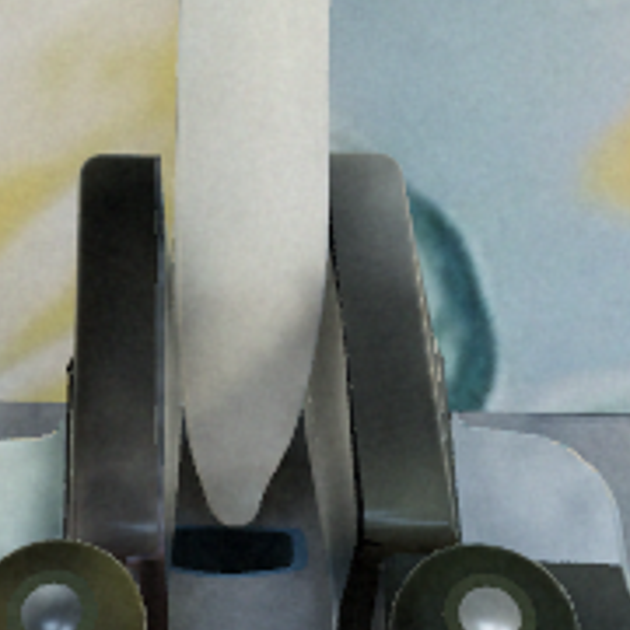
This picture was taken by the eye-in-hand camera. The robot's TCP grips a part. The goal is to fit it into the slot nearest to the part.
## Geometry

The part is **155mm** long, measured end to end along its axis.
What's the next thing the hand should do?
Tilt the part's rear end 5° towards the camera, pivoting on its leading end. Move the part 2.5 mm towards the camera. Then slide it straight in.
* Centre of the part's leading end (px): (233, 514)
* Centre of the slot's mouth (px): (226, 551)
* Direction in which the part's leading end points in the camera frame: [-0.01, 0.85, 0.53]
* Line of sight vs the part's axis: 42°
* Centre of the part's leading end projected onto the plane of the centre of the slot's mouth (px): (232, 527)
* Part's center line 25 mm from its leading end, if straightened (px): (241, 317)
